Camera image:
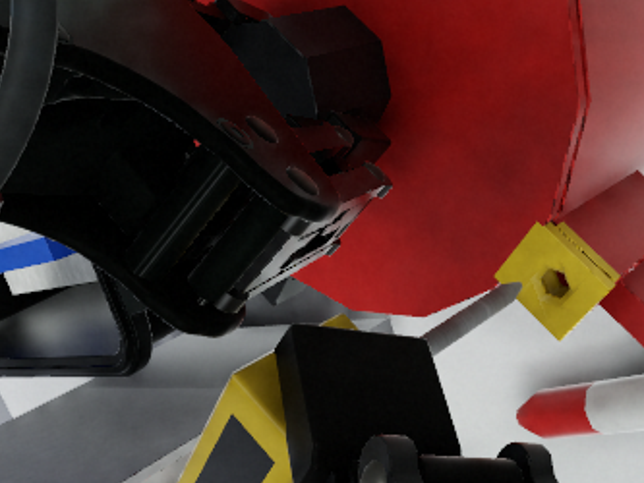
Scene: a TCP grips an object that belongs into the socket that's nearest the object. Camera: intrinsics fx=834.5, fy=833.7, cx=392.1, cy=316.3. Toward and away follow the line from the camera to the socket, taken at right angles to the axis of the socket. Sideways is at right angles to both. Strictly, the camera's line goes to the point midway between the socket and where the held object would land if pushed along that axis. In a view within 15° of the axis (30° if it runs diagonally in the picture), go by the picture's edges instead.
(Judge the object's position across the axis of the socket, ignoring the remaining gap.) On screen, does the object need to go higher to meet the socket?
No
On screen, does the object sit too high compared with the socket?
Yes
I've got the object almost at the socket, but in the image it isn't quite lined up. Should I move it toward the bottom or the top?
bottom
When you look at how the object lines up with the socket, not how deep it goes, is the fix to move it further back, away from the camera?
Yes
